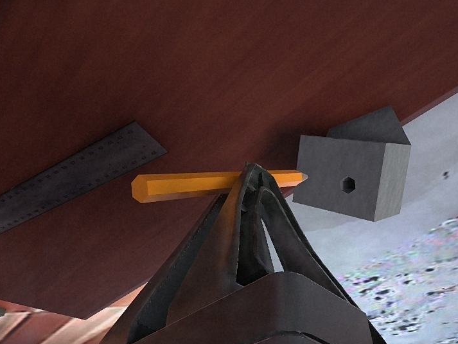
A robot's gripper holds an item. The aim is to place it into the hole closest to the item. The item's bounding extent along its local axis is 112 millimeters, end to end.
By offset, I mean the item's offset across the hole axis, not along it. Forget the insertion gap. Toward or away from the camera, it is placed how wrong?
Too far away from the camera
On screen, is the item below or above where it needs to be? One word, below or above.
above
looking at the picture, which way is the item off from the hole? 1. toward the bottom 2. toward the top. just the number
2
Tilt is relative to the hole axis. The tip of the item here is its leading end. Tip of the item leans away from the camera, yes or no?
Yes
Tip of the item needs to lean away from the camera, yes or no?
No
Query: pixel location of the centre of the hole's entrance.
(347, 184)
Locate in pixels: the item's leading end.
(309, 176)
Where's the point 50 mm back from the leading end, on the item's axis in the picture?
(259, 180)
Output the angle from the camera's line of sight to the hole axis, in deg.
25 degrees
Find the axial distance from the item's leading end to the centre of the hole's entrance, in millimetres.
28.7 mm
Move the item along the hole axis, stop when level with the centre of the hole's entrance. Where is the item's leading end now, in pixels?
(335, 174)
